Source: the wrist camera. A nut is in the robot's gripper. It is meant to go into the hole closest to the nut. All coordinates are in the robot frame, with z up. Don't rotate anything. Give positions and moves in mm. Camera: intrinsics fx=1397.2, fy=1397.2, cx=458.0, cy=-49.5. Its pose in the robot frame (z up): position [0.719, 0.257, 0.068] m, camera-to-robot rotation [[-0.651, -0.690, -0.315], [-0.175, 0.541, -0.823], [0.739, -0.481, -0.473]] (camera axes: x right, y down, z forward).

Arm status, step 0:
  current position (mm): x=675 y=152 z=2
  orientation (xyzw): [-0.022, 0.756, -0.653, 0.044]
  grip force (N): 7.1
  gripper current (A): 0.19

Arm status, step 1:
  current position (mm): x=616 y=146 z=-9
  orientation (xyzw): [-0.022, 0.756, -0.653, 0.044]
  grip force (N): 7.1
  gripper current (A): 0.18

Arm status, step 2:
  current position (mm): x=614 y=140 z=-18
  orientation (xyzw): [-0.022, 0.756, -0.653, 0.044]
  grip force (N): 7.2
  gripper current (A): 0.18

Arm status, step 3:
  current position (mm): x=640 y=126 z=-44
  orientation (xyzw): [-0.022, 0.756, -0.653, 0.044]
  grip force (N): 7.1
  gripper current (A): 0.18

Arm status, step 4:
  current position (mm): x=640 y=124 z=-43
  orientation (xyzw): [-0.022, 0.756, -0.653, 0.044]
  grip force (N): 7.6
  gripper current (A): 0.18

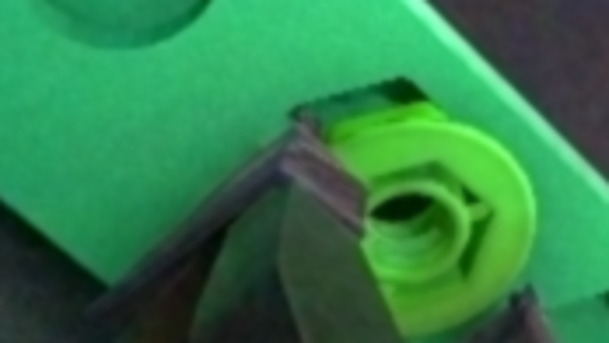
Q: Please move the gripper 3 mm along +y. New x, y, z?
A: x=640 y=127 z=-43
